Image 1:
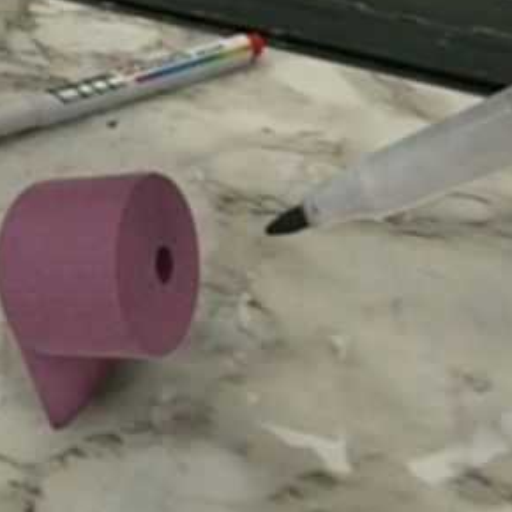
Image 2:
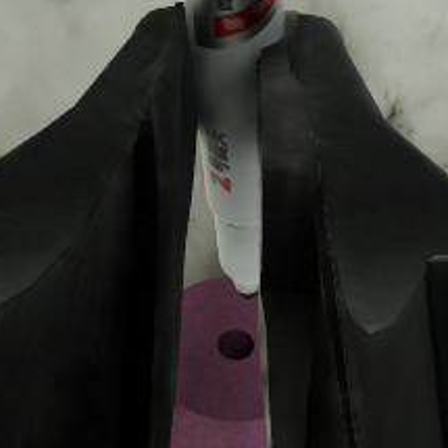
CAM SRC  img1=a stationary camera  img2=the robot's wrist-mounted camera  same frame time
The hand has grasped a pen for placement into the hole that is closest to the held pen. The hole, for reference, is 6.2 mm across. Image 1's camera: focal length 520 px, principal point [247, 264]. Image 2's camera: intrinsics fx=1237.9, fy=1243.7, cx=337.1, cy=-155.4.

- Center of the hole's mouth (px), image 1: [164, 264]
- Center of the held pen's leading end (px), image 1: [265, 232]
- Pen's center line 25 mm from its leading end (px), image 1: [442, 157]
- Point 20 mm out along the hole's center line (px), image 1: [285, 262]
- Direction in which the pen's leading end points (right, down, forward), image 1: [-0.84, 0.33, 0.44]
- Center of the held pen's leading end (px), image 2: [249, 298]
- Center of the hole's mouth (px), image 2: [235, 344]
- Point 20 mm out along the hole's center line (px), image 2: [245, 258]
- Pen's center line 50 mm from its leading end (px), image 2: [241, 142]
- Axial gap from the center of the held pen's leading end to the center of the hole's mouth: 18.4 mm
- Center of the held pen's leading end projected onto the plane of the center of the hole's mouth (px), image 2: [239, 378]
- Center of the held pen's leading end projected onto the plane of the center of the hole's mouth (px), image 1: [149, 236]
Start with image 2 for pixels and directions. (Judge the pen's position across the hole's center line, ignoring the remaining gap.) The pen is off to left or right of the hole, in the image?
Right
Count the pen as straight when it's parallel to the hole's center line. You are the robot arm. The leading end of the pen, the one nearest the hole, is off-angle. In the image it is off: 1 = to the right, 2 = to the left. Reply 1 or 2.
1
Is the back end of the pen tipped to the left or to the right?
left
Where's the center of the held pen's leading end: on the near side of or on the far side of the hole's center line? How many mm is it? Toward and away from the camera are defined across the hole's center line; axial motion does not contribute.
Near side, 6.4 mm
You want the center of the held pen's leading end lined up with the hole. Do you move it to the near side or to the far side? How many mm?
Far side, 6.4 mm
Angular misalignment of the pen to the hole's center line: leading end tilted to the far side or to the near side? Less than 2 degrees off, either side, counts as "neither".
Far side
